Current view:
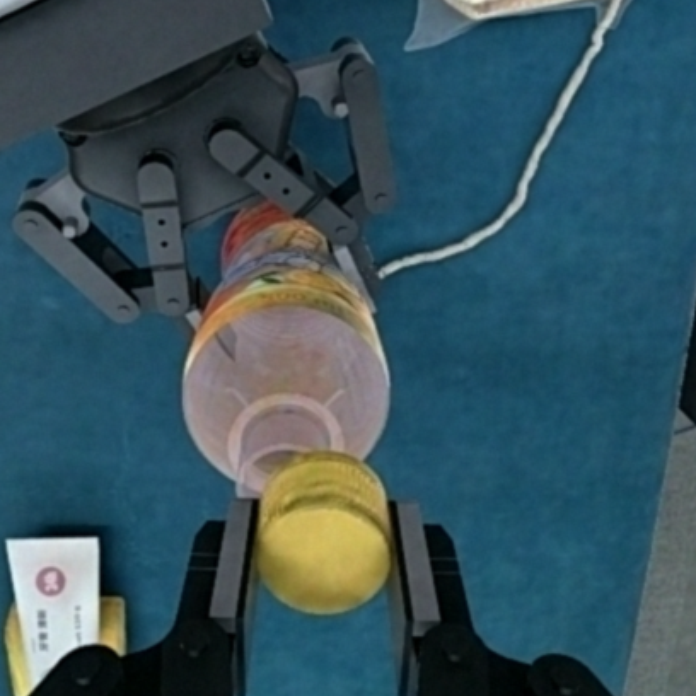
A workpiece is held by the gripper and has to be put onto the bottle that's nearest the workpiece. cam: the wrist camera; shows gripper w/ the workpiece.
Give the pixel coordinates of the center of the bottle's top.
(285, 487)
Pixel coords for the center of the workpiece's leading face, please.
(323, 506)
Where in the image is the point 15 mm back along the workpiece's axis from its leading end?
(323, 545)
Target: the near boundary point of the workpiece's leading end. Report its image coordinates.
(323, 450)
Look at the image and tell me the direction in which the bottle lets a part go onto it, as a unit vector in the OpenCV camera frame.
[-0.02, -0.30, 0.95]
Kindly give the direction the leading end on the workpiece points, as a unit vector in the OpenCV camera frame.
[0.00, -0.29, 0.96]
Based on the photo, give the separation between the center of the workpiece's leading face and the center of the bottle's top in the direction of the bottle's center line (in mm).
11.1
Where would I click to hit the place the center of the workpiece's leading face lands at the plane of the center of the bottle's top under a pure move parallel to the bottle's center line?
(321, 480)
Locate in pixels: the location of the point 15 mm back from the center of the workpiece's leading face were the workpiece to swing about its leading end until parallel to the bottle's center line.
(325, 546)
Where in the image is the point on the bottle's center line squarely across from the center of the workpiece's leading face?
(284, 513)
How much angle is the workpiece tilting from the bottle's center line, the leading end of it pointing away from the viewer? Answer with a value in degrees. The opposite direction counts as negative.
+1
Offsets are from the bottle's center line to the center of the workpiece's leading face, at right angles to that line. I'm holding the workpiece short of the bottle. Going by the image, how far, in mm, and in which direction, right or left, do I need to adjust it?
9.4 mm, left
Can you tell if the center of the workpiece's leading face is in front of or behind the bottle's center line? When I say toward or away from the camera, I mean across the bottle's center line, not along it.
in front
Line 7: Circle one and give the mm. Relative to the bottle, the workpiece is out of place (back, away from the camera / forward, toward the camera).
Forward, toward the camera, 1.9 mm
